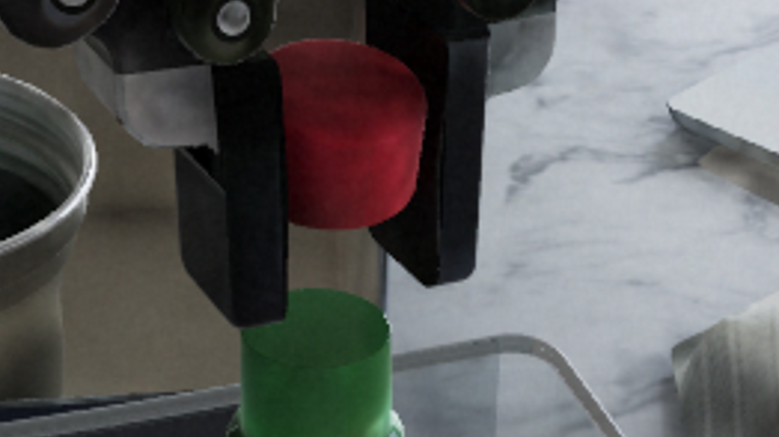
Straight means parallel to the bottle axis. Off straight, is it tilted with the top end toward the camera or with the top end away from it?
Top toward
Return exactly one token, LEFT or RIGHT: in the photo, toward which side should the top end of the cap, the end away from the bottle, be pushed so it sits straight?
LEFT
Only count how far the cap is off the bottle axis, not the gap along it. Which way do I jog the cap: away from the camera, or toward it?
toward
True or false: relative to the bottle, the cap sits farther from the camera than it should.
True
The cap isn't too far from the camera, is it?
Yes, it is.
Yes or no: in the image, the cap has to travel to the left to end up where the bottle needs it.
Yes
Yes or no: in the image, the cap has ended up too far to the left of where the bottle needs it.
No
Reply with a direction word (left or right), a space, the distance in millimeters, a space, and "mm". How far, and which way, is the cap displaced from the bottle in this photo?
right 1.6 mm
